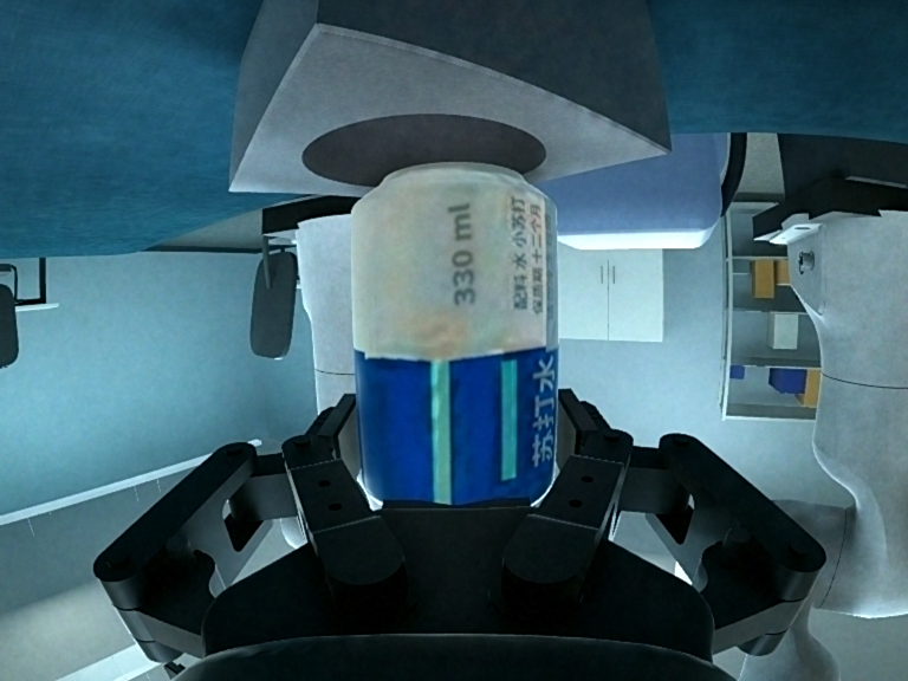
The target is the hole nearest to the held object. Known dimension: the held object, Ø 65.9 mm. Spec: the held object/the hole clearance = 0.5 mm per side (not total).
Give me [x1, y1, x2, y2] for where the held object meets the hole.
[180, 70, 740, 630]
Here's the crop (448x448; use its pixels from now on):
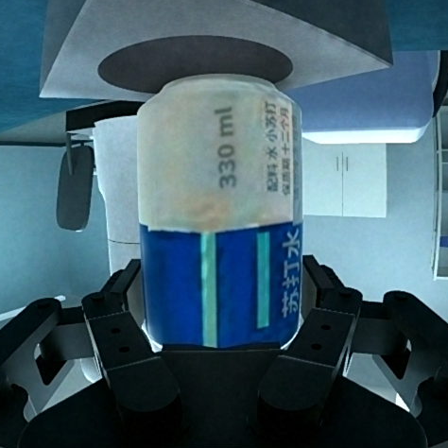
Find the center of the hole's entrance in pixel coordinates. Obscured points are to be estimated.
[195, 72]
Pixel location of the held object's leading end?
[218, 90]
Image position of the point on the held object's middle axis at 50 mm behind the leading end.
[220, 212]
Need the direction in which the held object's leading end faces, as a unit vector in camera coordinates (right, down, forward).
[-0.02, -0.99, -0.10]
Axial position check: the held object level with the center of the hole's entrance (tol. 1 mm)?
Yes
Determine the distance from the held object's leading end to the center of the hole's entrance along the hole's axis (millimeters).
1 mm
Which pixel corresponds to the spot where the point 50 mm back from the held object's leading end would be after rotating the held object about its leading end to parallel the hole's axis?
[221, 212]
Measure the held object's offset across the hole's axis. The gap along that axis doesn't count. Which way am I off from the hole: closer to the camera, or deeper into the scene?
Deeper into the scene.
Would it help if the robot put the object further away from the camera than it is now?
No
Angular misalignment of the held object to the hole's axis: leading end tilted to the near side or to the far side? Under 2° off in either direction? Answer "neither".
neither
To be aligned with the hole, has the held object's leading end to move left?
Yes
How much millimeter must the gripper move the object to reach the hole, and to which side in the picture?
9 mm to the left
